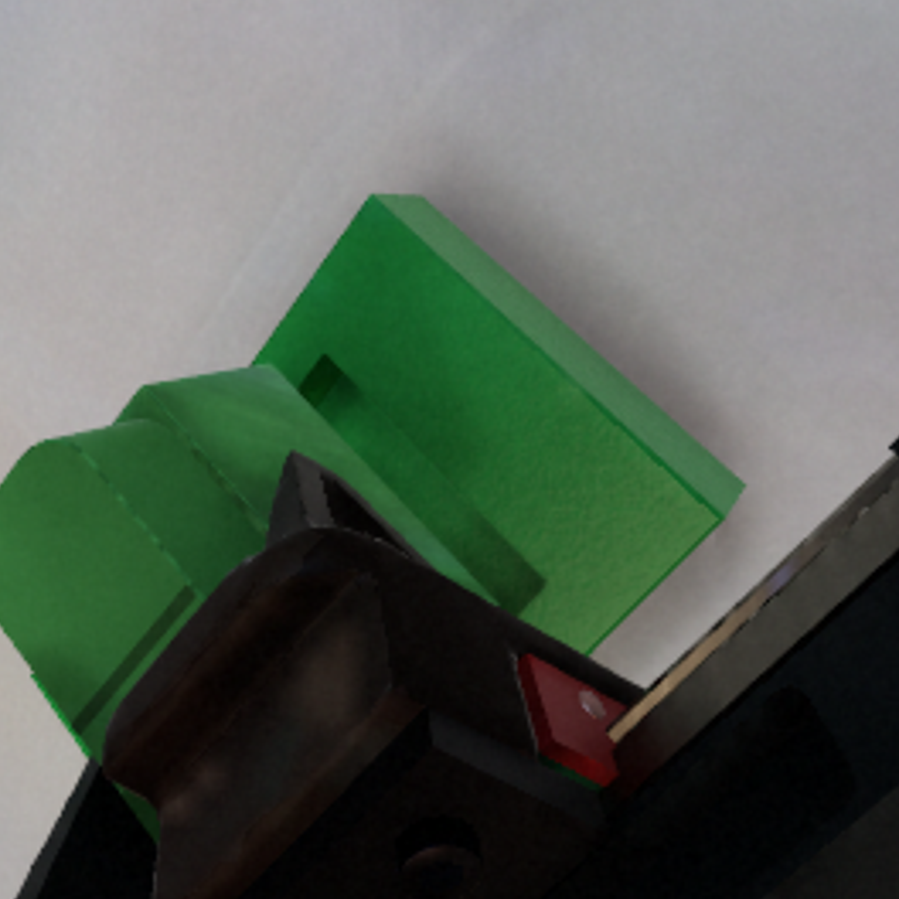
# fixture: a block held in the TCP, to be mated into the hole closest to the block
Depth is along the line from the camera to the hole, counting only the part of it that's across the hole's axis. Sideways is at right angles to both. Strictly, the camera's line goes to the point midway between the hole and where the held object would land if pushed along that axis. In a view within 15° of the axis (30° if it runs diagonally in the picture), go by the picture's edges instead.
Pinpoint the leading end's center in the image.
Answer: (333, 544)
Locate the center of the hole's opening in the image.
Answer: (384, 515)
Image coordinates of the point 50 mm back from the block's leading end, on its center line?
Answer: (165, 642)
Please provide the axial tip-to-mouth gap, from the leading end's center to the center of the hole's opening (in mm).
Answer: 26 mm
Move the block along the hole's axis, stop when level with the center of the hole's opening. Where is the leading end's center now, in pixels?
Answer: (399, 507)
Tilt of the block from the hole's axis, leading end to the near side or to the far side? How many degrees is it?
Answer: far side, 6 degrees
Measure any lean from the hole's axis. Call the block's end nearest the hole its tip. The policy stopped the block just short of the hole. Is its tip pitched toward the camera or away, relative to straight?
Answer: Its tip is pitched away from the camera.
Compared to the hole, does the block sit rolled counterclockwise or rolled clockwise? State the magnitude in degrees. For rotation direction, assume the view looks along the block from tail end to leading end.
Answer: clockwise, 1 degree
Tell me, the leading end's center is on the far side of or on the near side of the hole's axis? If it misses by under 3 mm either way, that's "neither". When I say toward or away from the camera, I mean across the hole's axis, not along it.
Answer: near side
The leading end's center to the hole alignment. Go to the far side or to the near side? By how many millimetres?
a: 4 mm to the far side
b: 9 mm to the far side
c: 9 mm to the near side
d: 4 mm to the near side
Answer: a
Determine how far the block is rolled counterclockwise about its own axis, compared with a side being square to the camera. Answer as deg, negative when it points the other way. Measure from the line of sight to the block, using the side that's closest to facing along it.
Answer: 16
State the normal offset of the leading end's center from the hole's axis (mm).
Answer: 4 mm
